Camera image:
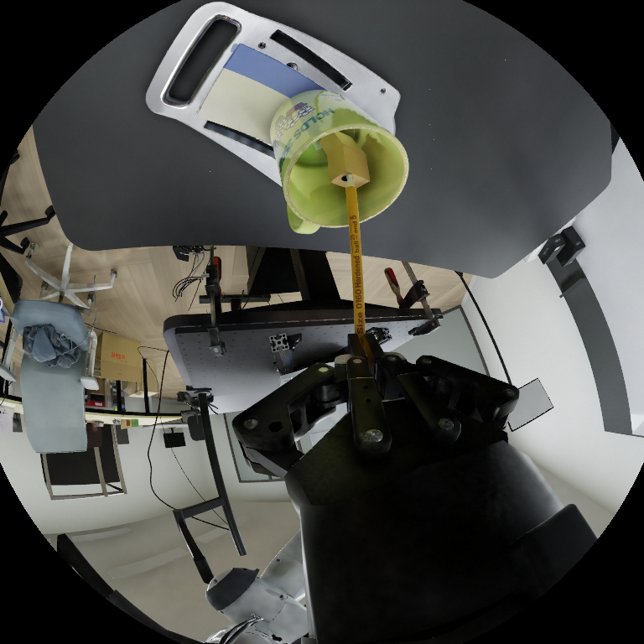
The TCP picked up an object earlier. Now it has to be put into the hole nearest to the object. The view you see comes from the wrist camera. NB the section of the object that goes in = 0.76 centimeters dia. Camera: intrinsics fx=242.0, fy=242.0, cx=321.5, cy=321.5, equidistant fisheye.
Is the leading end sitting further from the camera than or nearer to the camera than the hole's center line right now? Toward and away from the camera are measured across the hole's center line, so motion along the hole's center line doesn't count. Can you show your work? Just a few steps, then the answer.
Leading end at (349, 175), hole at (347, 178)
Gap along the axis ≈ 1.9 mm
Pushed straight in, it lands at (349, 173)
Its miss has a component of 5.3 px nearer to the camera
Scale that way ≈ 0.68 px/mm
Offset = 5.3 / 0.68 = 7.8 mm
Final answer: Nearer

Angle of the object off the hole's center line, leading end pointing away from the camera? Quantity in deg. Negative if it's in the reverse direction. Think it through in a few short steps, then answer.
Leading end at (349, 175)
50 mm back along its center line: (355, 238)
If it were straight, that would be at (355, 236)
The difference has a component of 2.3 px further from the camera
At about 0.46 px/mm, that's 2.3 / 0.46 = 5.0 mm
Its rear end leans asin(5.0 / 50) = 6° that way, so its leading end points nearer to the camera
Final answer: -6

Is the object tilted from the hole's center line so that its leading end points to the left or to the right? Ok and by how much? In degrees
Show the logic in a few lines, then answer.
Leading end at (349, 175)
50 mm back along its center line: (355, 238)
If it were straight, that would be at (355, 236)
The difference has a component of 0.5 px to the left
At about 1.45 px/mm, that's 0.5 / 1.45 = 0.3 mm
Its rear end leans asin(0.3 / 50) = 0° that way
Final answer: 0°
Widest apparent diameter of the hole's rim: 11 px
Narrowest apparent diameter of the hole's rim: 6 px
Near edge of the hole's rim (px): (346, 175)
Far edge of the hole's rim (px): (347, 181)
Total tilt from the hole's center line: 6°
